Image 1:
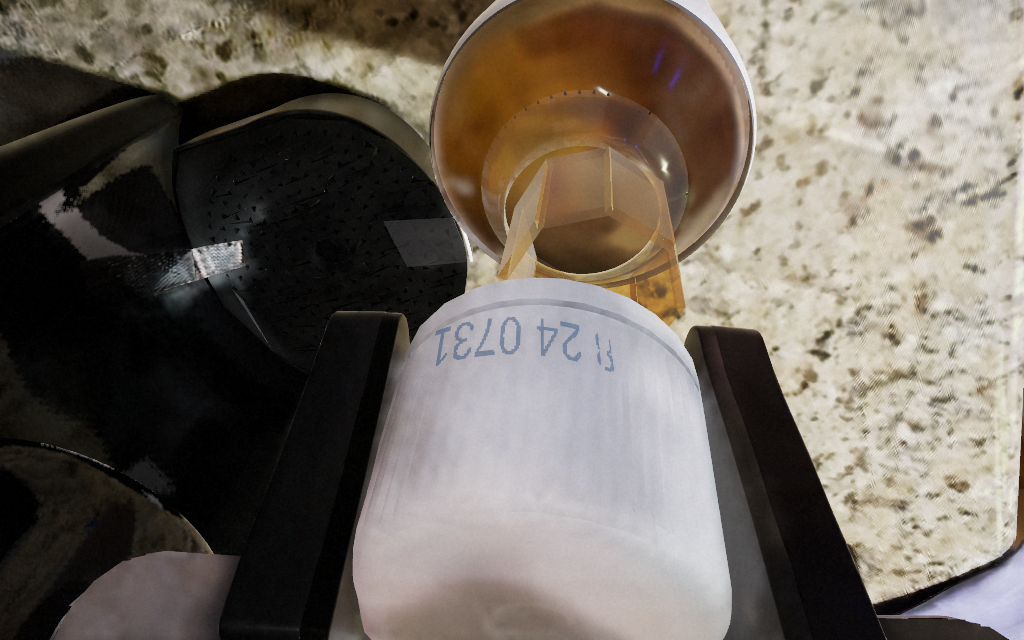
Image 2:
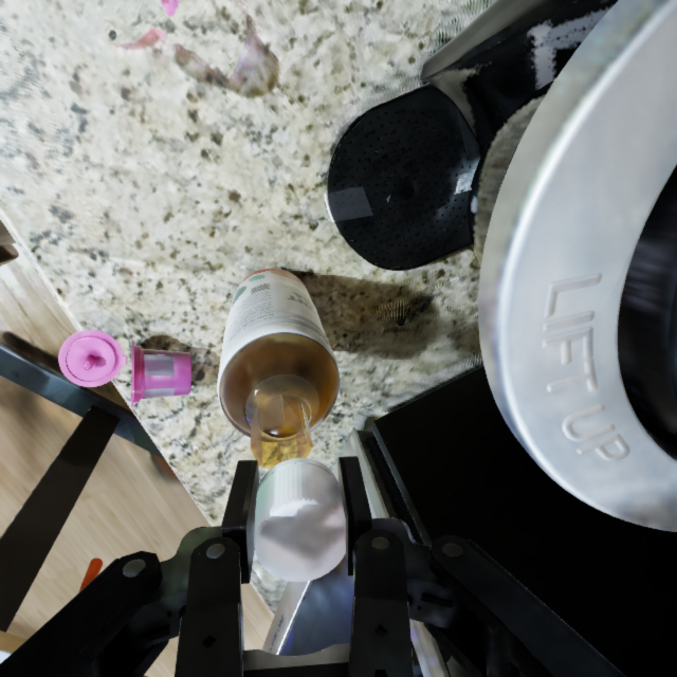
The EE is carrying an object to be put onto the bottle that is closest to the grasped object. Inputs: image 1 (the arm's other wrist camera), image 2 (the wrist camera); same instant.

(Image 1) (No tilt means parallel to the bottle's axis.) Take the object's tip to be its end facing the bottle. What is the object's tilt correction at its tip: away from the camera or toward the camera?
The tip needs 6.6° away from the camera.
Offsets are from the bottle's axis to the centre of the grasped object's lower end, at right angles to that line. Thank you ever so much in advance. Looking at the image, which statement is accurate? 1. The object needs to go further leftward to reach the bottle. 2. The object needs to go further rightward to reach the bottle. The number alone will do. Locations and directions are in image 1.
2
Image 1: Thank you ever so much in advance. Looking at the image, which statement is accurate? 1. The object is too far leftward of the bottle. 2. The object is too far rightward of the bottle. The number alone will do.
1
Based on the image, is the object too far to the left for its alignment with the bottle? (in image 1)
Yes
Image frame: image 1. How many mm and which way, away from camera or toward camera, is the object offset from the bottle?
3 mm toward the camera.
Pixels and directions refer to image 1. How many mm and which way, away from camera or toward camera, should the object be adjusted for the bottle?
3 mm away from the camera.
